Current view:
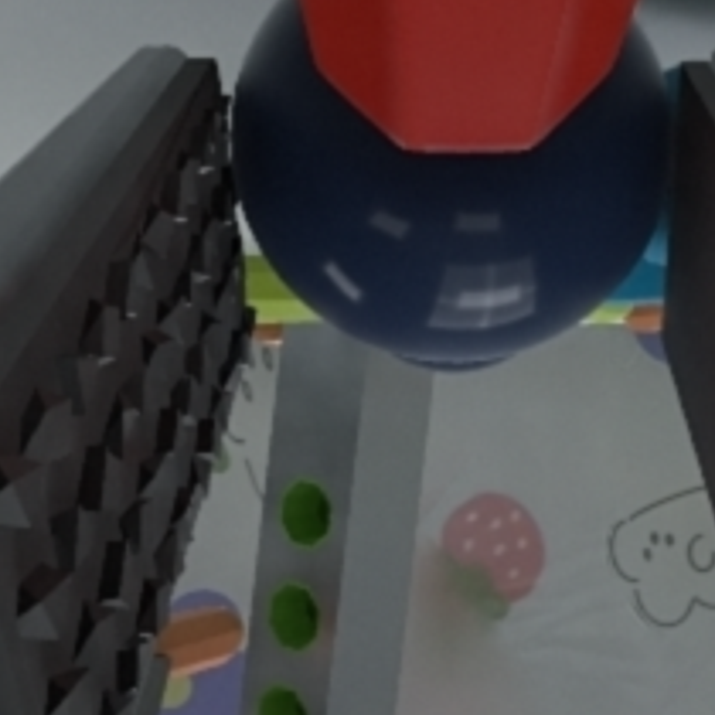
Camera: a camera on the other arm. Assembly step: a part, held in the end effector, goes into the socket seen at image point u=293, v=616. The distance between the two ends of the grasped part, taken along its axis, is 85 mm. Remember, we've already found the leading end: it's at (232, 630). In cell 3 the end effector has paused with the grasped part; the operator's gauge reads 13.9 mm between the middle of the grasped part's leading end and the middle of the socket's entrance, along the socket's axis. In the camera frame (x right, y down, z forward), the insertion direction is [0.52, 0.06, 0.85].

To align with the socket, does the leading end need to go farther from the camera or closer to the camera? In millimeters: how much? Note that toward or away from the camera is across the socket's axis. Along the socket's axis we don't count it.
closer, 13.6 mm

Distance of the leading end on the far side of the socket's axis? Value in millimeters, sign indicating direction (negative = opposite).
13.6

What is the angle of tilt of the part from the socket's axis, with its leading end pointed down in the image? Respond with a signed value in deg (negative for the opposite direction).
0

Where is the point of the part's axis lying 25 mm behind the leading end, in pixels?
(170, 646)

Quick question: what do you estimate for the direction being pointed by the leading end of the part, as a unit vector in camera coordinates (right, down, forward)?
[0.52, 0.06, 0.85]

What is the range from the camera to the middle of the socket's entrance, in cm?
39.6 cm

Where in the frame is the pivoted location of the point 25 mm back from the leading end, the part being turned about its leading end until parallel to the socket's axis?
(170, 646)
